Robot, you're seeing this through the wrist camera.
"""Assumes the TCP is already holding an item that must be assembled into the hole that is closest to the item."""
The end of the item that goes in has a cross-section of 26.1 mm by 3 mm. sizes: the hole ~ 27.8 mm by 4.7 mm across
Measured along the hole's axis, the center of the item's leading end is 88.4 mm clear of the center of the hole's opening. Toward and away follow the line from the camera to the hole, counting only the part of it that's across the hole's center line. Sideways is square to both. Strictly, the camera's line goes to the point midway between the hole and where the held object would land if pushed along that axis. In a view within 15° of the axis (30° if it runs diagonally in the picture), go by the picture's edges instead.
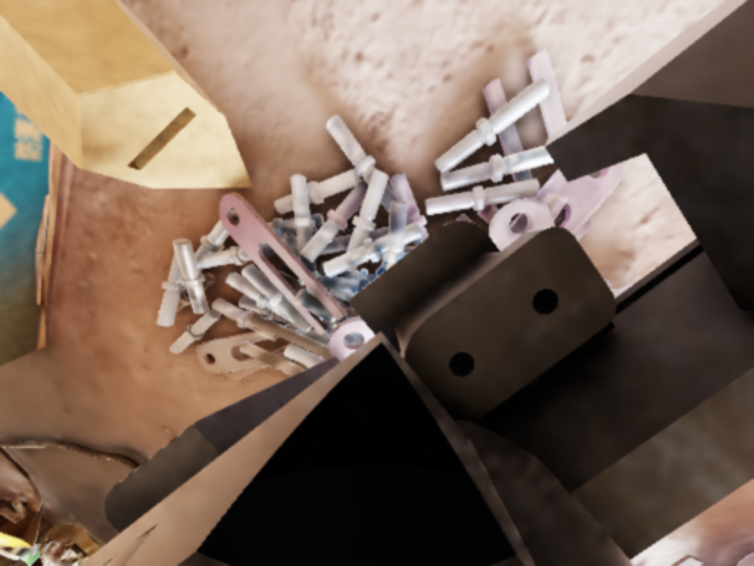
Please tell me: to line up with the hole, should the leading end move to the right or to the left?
Left
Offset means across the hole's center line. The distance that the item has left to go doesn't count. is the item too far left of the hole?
no
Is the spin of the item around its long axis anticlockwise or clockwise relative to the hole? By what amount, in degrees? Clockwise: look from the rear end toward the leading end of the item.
Anticlockwise, 9 degrees
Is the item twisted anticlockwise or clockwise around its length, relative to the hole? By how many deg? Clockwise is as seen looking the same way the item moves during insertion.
Anticlockwise, 9 degrees
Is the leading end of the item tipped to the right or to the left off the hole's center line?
Left
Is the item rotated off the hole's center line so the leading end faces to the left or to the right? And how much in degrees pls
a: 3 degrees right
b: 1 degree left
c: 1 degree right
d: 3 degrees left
d
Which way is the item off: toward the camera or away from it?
Away from the camera, 13 mm.
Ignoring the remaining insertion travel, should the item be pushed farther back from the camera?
No.
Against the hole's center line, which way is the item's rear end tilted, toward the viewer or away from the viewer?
Away
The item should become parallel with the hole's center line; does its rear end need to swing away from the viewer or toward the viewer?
Toward
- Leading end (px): (339, 325)
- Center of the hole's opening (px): (162, 139)
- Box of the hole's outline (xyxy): [126, 106, 197, 170]
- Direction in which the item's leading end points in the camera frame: [-0.61, -0.70, -0.38]
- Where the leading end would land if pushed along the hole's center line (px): (186, 160)
